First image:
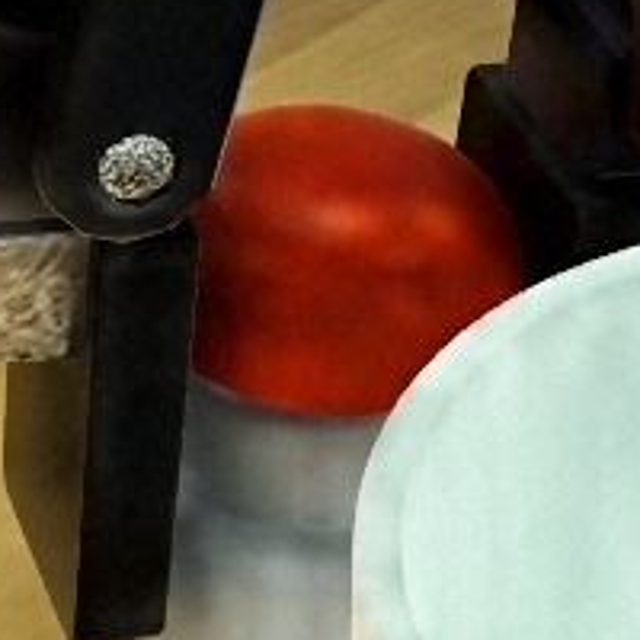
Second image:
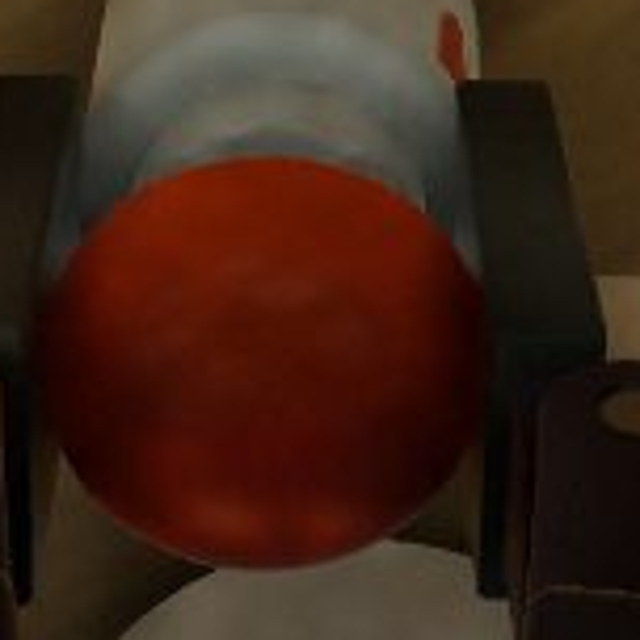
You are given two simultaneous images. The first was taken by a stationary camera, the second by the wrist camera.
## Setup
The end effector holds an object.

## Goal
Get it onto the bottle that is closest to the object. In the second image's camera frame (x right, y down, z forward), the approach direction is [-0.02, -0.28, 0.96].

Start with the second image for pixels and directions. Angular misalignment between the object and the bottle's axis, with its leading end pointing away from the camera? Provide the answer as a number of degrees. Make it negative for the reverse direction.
-9
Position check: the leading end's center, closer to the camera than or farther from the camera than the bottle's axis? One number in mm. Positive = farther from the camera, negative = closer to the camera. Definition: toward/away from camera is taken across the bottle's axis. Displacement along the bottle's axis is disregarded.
+2.4
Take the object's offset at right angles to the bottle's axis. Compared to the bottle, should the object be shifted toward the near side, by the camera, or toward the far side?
Toward the near side, 2.4 mm.
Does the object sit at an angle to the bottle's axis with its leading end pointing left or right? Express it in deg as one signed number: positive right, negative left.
-2
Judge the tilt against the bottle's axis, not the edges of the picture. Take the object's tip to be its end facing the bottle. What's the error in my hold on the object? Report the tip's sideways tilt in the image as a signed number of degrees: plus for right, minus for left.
-2°
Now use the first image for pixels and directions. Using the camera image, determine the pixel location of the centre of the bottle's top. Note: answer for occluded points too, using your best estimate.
[313, 346]
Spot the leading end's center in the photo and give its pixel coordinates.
[324, 295]
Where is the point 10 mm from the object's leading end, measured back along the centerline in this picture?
[342, 188]
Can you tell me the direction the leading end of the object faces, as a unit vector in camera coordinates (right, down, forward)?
[-0.20, 0.76, 0.61]
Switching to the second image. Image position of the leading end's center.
[266, 338]
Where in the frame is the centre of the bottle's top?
[274, 270]
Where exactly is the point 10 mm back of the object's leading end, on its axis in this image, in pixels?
[265, 428]
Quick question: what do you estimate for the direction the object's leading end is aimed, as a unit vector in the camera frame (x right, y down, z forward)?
[-0.04, -0.42, 0.91]
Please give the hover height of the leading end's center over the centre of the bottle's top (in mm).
6.0 mm
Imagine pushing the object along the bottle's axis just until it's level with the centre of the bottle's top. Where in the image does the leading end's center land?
[269, 300]
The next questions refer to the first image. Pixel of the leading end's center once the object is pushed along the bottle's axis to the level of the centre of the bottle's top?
[320, 362]
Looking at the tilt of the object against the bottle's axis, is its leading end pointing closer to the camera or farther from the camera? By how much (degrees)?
farther, 7 degrees
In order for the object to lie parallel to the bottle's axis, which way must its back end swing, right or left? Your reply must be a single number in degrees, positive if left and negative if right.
+5
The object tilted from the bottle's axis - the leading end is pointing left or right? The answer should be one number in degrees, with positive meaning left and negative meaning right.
+5
